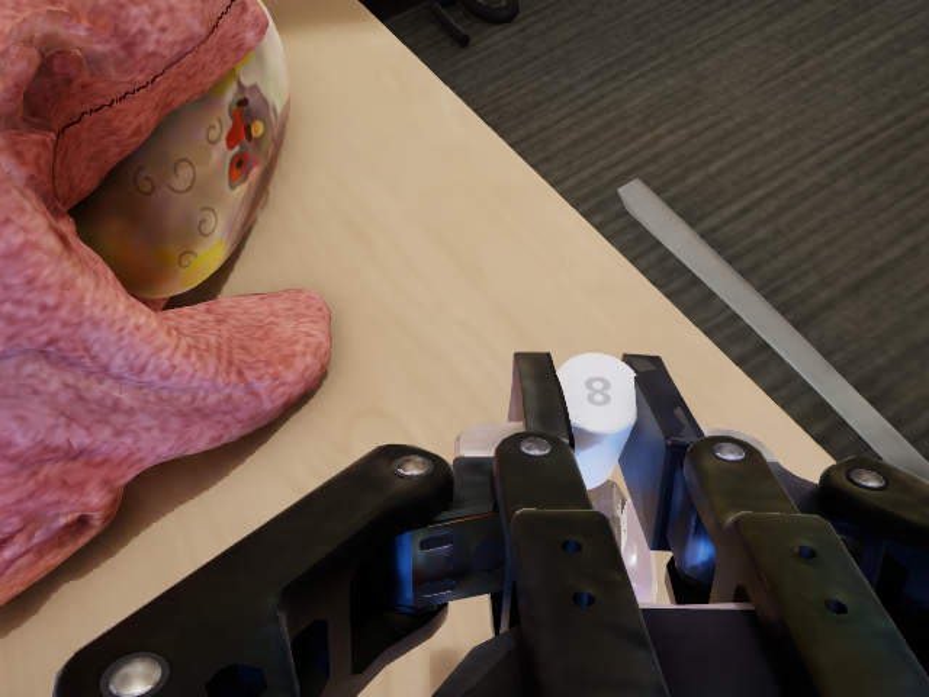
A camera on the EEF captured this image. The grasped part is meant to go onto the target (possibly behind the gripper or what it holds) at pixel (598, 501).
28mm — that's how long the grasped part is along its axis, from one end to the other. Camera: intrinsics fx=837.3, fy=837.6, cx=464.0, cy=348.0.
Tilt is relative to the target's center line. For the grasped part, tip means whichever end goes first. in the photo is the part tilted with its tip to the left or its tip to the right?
left

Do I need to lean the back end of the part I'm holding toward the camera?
No.

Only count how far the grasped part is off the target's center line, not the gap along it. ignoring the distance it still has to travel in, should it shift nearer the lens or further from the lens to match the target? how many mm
further from the lens, 2.8 mm

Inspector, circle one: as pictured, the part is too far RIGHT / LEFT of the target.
Left
